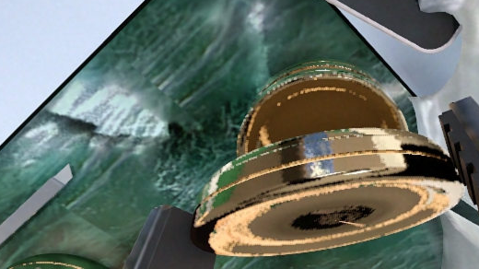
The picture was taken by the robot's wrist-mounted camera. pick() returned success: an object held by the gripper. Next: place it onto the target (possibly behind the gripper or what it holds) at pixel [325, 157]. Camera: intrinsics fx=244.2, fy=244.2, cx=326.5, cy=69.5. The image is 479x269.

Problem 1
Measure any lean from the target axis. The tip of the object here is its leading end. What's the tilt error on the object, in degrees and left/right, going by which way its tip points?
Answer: 3° left
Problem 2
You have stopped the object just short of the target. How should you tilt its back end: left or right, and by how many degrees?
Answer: Left, 3°
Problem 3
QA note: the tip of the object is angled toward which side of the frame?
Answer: Left
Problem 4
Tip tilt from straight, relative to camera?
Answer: 29° toward the camera.
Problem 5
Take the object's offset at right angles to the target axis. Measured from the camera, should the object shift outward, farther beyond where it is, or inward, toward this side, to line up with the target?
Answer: Outward
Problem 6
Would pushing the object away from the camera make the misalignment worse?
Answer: No
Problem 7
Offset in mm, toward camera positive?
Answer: 7.6 mm
